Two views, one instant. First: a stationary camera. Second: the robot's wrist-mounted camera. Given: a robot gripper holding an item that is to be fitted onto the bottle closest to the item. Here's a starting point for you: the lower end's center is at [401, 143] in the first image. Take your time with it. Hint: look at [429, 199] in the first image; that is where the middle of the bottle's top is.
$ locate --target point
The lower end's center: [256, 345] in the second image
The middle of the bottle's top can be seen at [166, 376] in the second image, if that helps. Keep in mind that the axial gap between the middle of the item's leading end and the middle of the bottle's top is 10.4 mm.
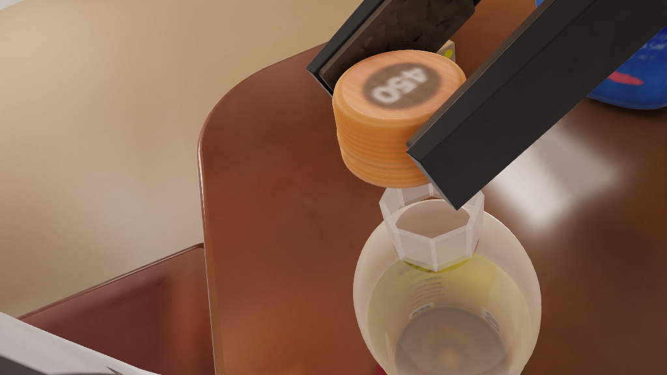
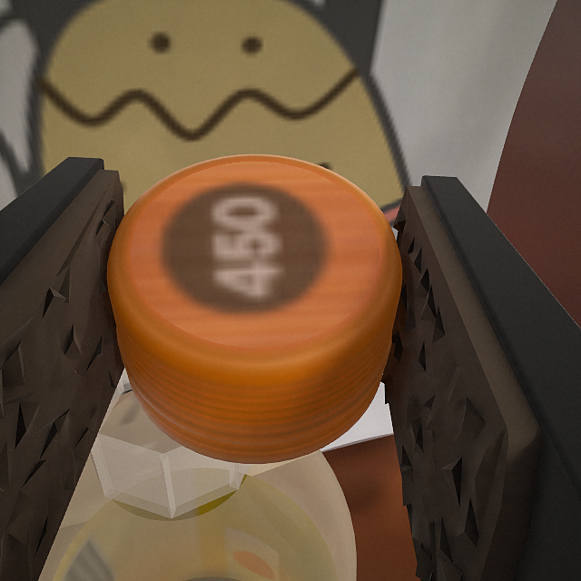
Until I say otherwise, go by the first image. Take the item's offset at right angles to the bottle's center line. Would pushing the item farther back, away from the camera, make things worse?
Yes
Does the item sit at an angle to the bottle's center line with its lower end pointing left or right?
left
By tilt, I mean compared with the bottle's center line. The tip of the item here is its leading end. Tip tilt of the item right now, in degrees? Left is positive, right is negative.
+5°
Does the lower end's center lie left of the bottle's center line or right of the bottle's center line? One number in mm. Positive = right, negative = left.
-5
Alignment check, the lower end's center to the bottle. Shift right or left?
right
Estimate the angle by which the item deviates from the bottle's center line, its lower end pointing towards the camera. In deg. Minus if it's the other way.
+2
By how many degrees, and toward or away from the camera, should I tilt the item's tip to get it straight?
2 degrees, away from the camera.
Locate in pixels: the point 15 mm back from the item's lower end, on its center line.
[398, 96]
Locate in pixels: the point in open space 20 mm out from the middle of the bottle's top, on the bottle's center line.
[423, 146]
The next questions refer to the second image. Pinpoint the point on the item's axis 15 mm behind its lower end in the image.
[256, 268]
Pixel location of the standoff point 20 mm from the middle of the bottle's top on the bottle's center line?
[153, 273]
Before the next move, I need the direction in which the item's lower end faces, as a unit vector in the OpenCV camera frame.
[-0.04, 0.62, 0.79]
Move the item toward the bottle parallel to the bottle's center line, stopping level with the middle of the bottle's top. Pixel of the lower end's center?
[255, 394]
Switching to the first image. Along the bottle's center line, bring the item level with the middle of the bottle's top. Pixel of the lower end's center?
[406, 169]
